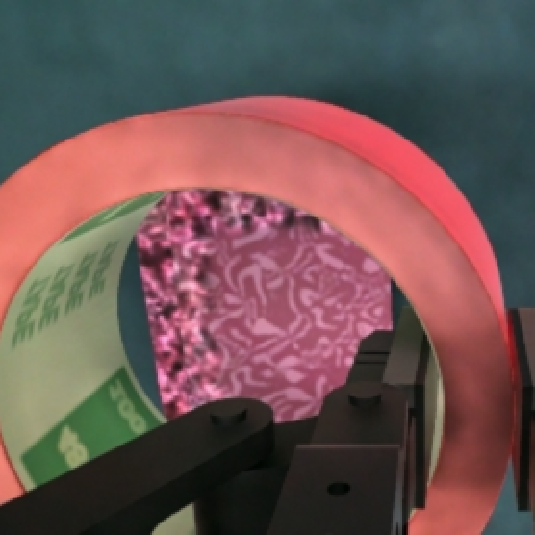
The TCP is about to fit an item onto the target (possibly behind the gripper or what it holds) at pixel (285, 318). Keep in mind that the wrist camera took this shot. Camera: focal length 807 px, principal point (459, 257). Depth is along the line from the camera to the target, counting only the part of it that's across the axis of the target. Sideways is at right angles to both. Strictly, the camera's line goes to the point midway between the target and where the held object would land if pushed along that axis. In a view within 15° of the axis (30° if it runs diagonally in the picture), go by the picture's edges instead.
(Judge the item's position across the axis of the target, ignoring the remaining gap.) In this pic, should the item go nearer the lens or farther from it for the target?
Farther

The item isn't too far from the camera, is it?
No, it isn't.

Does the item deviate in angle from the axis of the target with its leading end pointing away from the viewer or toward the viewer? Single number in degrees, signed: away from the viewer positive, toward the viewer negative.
4

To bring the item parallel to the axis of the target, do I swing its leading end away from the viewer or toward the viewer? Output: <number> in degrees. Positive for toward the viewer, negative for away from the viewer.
4

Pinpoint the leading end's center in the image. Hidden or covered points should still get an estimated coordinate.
(284, 320)

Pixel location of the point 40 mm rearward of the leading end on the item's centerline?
(233, 391)

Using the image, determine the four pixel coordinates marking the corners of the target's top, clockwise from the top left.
(159, 156), (389, 158), (396, 461), (193, 458)

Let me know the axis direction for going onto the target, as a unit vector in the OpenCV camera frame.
[0.03, -0.31, 0.95]

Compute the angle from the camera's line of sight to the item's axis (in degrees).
22°

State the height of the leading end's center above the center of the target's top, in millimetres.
29.4 mm

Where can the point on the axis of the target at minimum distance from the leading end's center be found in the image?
(255, 366)

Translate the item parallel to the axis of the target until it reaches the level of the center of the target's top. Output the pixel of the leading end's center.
(310, 277)
